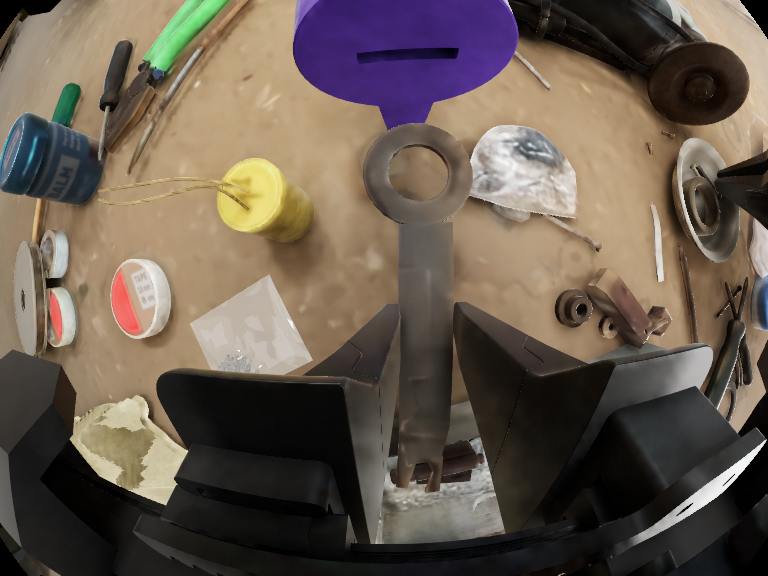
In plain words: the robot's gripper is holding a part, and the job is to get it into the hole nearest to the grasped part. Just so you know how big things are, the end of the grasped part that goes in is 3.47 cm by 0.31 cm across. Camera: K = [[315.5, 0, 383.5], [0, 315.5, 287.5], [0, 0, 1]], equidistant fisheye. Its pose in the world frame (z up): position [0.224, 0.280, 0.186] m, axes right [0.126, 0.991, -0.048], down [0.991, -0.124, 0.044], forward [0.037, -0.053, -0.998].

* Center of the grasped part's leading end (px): (416, 124)
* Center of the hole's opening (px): (407, 54)
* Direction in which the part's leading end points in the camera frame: [-0.01, -1.00, -0.05]
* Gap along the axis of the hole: 28.0 mm
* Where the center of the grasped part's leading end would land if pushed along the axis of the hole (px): (408, 67)
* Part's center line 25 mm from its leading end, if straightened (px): (423, 186)
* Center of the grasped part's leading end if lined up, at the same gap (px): (416, 113)
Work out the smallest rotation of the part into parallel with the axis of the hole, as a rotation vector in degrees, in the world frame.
[0, 0, 4]
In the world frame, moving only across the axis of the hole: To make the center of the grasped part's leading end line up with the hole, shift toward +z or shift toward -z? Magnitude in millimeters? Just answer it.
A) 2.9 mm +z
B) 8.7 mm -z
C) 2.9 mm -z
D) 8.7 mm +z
D
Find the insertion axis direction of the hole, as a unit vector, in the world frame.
[-1.00, 0.04, 0.00]
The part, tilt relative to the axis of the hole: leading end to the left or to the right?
Right
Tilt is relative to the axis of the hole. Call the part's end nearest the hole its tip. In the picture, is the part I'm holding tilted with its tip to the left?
No
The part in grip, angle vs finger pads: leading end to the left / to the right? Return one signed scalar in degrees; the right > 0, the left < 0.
0
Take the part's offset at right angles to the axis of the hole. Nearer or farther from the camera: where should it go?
nearer
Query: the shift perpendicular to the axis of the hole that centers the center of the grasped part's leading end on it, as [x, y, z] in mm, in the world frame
[0.0, -0.3, 8.7]
